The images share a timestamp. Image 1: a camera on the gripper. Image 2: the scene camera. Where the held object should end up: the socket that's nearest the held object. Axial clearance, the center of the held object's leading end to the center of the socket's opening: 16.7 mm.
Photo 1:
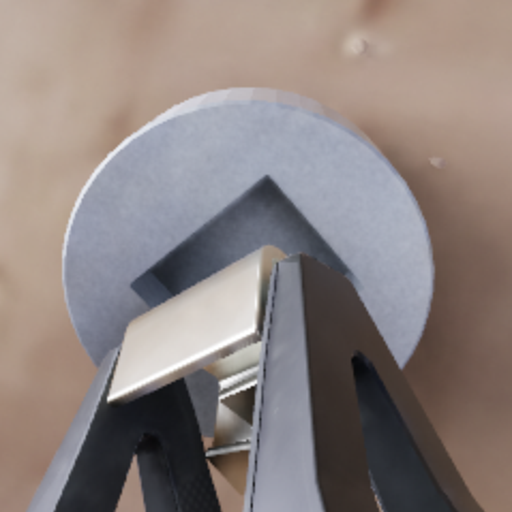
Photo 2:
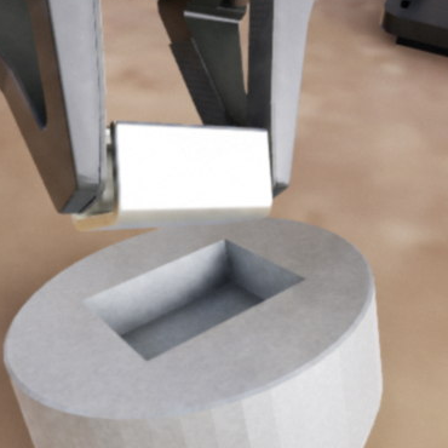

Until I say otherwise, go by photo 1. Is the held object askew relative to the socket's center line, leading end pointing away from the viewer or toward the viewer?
Toward
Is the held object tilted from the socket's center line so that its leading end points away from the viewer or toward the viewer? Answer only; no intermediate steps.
Toward
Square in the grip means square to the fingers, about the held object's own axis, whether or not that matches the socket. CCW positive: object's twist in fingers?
+2°
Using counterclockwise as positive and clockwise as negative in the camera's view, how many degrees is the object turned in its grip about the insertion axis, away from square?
+2°
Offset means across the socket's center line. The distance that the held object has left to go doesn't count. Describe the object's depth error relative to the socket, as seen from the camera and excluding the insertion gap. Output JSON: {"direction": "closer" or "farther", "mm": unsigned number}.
{"direction": "closer", "mm": 2.6}
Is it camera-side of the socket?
Yes.
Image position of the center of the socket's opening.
(246, 286)
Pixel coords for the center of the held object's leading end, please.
(244, 313)
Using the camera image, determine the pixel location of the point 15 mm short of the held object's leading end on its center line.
(236, 390)
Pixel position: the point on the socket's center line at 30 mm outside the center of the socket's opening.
(236, 368)
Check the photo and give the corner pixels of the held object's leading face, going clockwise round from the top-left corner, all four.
(134, 313), (267, 237), (358, 313), (226, 372)
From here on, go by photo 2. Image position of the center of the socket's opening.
(192, 290)
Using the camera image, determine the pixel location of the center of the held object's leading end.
(172, 225)
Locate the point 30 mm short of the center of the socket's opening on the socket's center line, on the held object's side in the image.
(164, 157)
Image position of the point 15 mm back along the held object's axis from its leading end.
(167, 150)
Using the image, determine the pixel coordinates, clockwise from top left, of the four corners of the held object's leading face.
(73, 232), (118, 225), (272, 217), (212, 224)
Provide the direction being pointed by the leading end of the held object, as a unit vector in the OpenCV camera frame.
[0.07, 1.00, -0.05]
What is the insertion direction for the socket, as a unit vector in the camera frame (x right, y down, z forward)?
[0.13, 0.92, 0.38]
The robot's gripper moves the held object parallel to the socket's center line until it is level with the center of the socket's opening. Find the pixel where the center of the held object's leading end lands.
(187, 296)
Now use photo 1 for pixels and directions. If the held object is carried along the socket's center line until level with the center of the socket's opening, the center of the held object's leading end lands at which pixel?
(249, 275)
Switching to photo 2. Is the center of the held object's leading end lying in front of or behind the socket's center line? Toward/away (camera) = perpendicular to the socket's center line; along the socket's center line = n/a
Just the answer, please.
In front
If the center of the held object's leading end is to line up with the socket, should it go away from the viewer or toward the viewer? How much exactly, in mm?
Away, 2.3 mm
